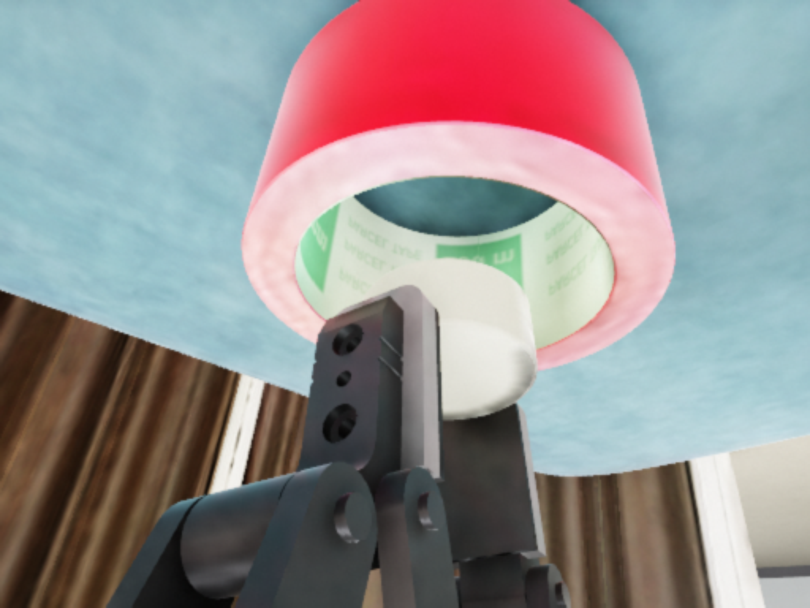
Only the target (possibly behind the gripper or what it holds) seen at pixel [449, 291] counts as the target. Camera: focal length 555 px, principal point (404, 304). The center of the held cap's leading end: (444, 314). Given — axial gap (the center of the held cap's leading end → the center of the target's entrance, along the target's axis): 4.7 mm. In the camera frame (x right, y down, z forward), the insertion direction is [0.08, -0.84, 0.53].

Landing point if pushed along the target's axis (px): (444, 298)
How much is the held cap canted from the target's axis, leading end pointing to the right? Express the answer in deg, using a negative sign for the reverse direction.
-2.8
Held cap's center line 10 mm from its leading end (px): (444, 348)
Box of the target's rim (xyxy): [293, 177, 614, 362]
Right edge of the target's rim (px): (610, 298)
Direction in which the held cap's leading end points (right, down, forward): [0.03, -0.78, 0.63]
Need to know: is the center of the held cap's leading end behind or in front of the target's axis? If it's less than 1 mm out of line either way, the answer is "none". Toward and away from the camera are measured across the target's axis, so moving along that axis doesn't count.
Behind
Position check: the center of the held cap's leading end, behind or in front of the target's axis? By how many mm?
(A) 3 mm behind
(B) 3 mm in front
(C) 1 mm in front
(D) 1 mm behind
A
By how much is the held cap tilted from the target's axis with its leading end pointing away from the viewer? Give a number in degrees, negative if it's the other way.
6.6
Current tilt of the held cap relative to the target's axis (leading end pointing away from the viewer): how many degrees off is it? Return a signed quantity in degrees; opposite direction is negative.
6.6
